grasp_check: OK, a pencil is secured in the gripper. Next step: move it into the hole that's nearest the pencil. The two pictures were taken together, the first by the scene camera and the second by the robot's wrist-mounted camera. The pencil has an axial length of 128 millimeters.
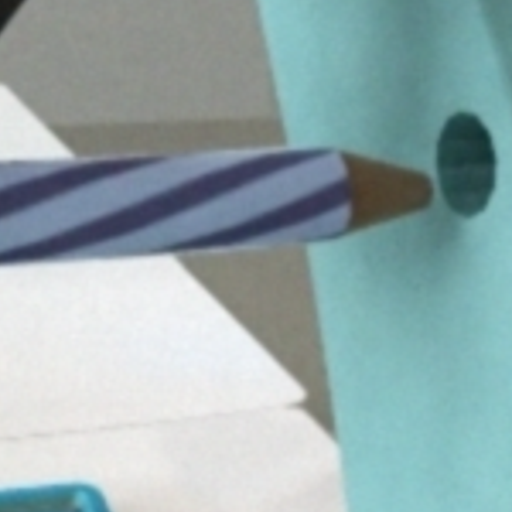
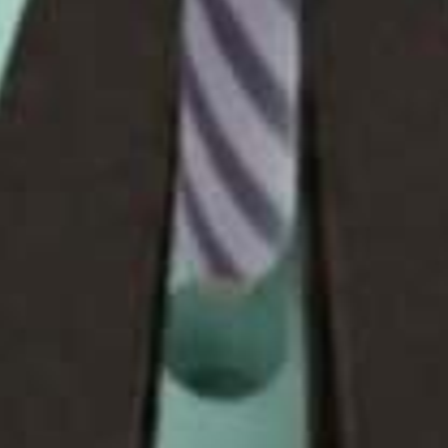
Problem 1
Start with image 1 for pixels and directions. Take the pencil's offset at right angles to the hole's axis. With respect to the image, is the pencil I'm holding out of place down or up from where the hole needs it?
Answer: down
